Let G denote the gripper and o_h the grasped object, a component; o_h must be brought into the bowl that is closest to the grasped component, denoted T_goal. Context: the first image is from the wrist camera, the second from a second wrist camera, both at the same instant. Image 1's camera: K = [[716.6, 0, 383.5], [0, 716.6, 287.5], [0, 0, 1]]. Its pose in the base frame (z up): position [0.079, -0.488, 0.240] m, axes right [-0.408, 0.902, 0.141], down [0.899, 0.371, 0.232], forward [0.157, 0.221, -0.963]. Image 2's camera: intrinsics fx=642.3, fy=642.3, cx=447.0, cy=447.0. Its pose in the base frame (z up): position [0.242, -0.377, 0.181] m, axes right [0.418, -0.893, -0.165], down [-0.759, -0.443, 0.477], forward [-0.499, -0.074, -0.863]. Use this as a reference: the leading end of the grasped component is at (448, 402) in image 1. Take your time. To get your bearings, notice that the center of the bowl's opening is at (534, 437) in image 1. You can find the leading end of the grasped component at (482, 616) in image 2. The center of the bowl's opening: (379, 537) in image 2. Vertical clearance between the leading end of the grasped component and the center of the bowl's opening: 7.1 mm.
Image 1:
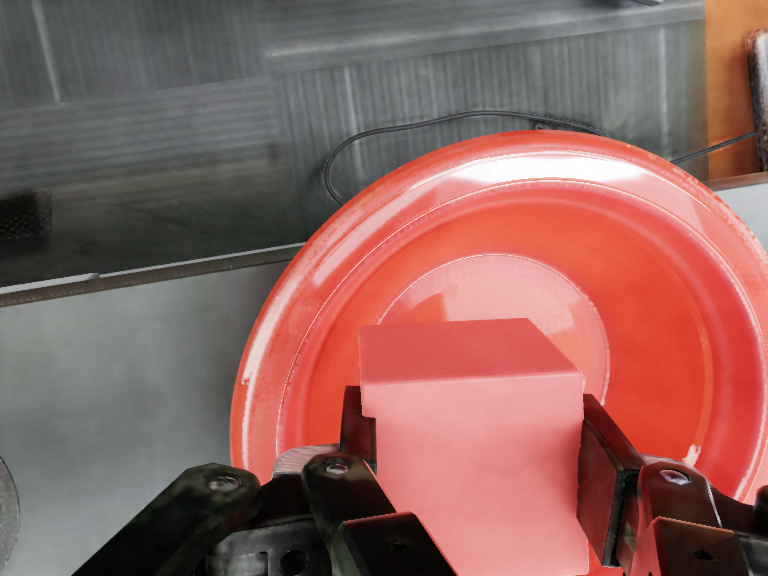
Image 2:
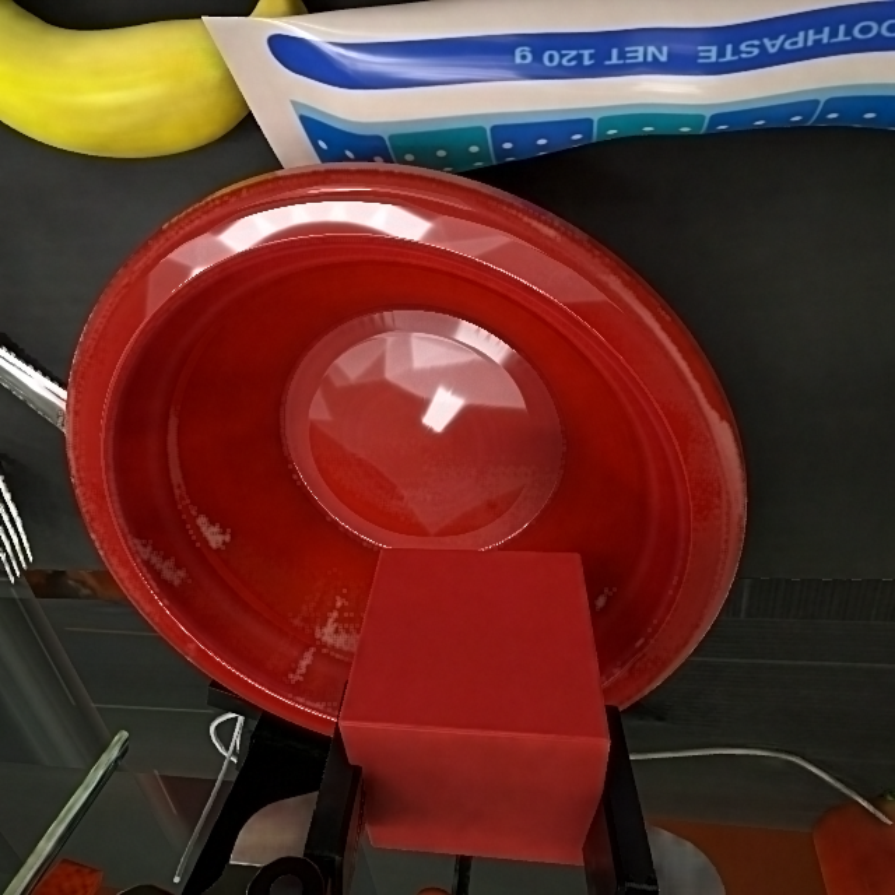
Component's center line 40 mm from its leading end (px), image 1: (471, 459)
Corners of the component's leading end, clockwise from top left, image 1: (358, 325), (533, 316), (534, 476), (365, 485)
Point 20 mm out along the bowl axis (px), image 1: (559, 469)
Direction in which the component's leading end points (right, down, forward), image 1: [-0.04, -0.16, 0.99]
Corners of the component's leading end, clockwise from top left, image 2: (381, 545), (586, 550), (571, 678), (395, 671)
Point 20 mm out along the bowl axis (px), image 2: (357, 589)
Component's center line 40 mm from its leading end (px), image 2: (478, 768)
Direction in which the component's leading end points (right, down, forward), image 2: [0.07, -0.55, 0.83]
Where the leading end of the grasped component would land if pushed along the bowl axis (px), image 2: (485, 597)
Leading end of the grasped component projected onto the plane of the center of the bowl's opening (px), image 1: (442, 392)
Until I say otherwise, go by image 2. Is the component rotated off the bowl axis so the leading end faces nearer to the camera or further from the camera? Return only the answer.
Nearer
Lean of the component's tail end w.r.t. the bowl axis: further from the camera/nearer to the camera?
Further
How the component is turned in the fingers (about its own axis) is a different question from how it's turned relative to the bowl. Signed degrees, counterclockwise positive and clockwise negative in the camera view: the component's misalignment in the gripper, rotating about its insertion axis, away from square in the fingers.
5°
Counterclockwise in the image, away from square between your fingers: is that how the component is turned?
Yes
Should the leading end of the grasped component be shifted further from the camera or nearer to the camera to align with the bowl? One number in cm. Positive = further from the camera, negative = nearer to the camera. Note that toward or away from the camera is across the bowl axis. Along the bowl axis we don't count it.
-0.93
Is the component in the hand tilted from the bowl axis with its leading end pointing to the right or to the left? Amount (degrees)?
Left, 6°
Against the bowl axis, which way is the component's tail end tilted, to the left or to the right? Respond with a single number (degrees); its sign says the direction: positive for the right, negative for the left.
6
